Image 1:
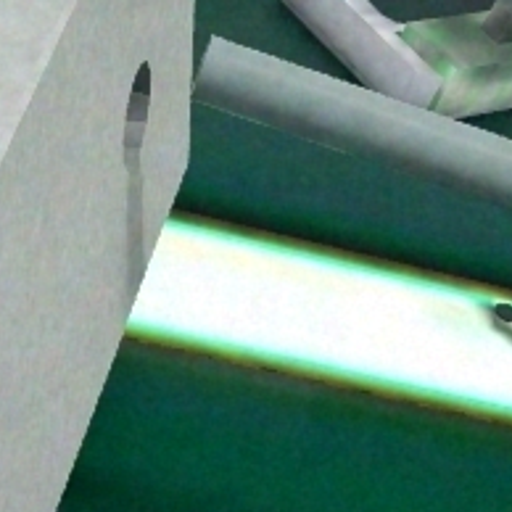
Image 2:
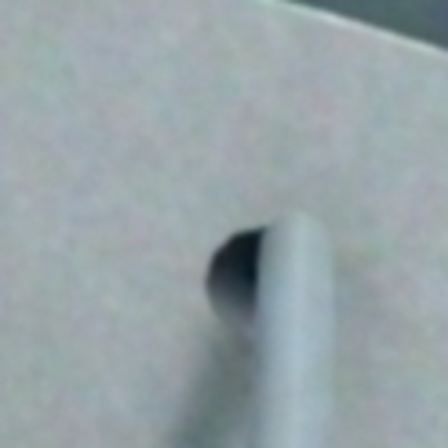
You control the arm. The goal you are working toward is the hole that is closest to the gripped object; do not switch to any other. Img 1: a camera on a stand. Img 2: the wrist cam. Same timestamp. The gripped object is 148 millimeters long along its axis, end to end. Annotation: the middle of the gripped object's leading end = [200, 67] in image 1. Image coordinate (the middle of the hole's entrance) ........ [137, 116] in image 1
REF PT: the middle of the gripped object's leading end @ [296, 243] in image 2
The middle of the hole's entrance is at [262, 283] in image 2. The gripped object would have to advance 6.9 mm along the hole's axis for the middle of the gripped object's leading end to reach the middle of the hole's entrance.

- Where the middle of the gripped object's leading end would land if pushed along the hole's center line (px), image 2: [295, 232]

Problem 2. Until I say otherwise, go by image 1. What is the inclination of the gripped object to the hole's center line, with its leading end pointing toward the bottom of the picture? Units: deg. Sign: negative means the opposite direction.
-11

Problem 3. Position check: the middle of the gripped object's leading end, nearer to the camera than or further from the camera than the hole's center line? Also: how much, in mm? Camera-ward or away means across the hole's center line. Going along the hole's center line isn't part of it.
3 mm nearer

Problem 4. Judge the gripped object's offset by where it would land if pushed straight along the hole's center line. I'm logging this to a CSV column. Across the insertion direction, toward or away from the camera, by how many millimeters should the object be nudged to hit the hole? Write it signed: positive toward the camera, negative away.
-3

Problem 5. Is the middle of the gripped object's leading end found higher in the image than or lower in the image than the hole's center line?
Higher

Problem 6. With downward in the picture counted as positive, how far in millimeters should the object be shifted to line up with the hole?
+6 mm
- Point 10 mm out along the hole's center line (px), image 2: [261, 304]
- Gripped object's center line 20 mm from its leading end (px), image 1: [368, 126]
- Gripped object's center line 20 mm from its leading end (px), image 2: [294, 347]

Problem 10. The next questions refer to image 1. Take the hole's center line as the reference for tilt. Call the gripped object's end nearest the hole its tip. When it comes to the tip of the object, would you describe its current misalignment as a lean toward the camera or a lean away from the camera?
Toward
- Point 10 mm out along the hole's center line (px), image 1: [221, 128]
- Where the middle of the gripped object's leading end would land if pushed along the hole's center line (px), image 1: [140, 60]
